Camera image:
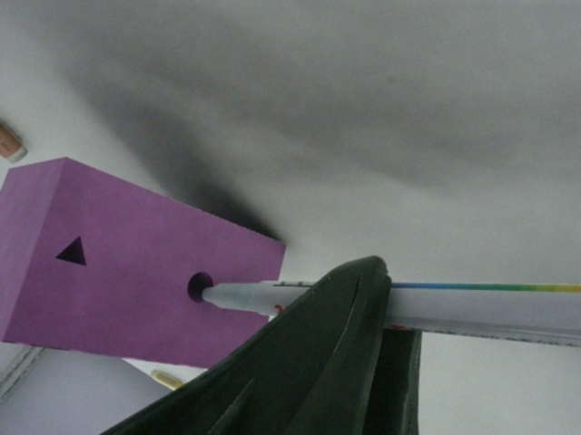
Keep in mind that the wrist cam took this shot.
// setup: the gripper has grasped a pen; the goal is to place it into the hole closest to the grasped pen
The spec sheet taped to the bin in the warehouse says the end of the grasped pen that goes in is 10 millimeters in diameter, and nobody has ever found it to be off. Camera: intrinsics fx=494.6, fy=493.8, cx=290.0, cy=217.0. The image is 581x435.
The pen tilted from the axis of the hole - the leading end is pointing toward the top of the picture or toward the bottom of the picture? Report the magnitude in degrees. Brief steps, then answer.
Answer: Leading end at (200, 294)
50 mm back along its center line: (305, 300)
If it were straight, that would be at (305, 316)
The difference has a component of 16.4 px toward the top of the picture
At about 3.76 px/mm, that's 16.4 / 3.76 = 4.4 mm
Its tail end leans asin(4.4 / 50) = 5° that way, so its leading end points toward the bottom of the picture
Answer: down, 5°

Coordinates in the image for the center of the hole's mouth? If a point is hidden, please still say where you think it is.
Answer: (200, 287)

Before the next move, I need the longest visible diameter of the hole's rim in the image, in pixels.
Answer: 31 px

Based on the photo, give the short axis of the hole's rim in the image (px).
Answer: 26 px

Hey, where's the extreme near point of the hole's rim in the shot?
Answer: (187, 284)

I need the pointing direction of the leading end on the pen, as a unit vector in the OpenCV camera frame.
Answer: [-0.70, 0.08, 0.71]

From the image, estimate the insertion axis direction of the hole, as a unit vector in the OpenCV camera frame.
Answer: [-0.70, -0.01, 0.72]

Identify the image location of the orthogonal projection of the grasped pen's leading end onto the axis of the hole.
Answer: (201, 287)

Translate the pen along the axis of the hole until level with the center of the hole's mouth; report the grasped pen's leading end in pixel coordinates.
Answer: (200, 294)
